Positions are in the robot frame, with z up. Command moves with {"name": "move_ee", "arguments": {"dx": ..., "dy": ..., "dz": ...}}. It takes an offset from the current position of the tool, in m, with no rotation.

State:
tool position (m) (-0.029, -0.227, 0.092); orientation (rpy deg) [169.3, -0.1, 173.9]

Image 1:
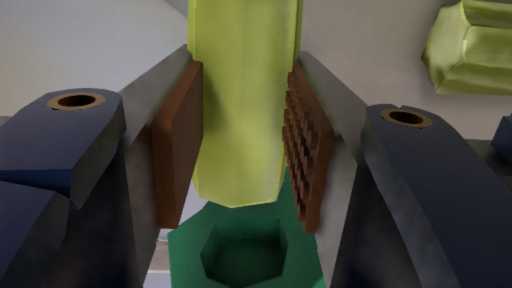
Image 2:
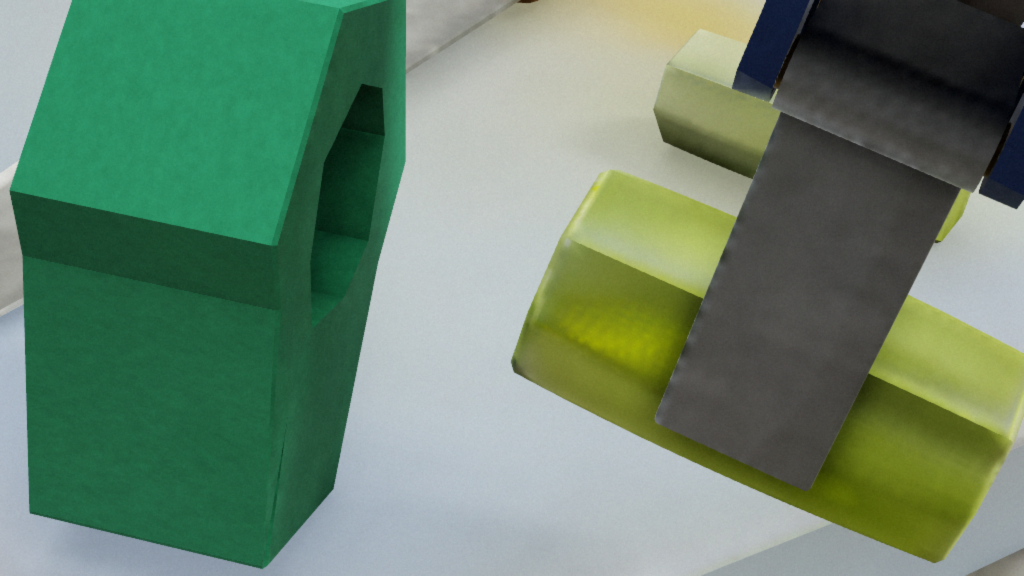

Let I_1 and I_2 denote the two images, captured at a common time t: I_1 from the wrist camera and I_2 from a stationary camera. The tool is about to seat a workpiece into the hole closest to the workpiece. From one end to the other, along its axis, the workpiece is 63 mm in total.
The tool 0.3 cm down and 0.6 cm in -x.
{"name": "move_ee", "arguments": {"dx": -0.006, "dy": 0.000, "dz": -0.003}}
